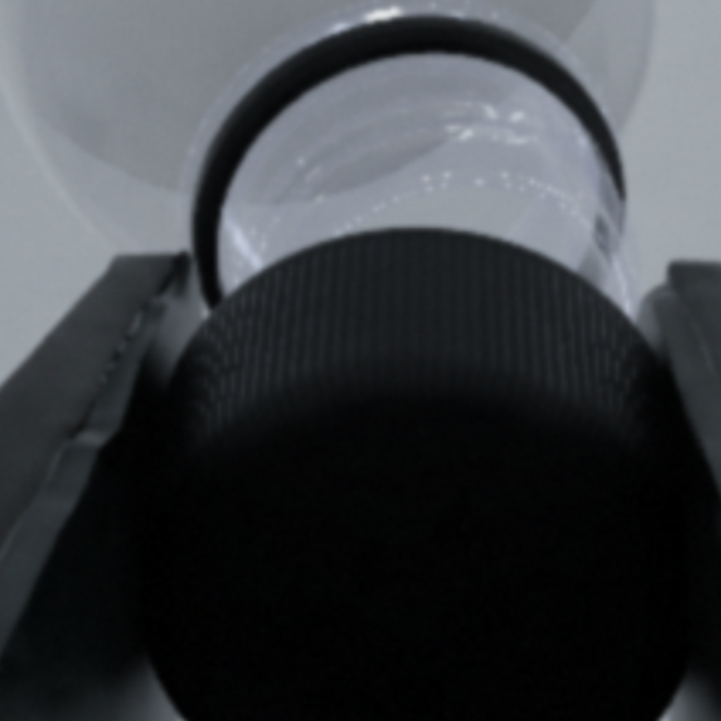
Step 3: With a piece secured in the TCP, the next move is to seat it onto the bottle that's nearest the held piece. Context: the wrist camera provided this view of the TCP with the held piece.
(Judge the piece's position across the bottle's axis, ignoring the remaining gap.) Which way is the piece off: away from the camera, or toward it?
toward
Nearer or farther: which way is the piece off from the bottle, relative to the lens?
Nearer
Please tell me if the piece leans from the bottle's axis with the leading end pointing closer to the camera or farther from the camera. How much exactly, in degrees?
3.7° farther
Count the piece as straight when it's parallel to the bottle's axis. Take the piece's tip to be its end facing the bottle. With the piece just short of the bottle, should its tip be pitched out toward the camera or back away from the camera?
Out toward the camera
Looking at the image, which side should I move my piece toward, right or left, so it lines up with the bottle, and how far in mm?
Right, 4.4 mm
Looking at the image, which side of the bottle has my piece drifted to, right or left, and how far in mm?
Left, 4.4 mm
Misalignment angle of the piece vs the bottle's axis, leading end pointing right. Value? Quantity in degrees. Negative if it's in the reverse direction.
+11.3
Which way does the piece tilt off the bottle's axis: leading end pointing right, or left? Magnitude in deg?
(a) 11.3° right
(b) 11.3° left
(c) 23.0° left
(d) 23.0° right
a
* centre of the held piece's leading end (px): [418, 453]
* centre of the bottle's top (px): [456, 339]
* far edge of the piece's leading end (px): [490, 658]
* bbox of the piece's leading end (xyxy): [158, 225, 680, 664]
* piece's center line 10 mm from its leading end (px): [417, 568]
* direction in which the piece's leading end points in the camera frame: [0.04, -0.35, 0.94]
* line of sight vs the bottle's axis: 35.7°
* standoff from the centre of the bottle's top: 15.6 mm
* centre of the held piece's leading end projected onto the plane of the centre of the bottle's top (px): [369, 304]
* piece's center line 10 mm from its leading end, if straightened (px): [456, 566]
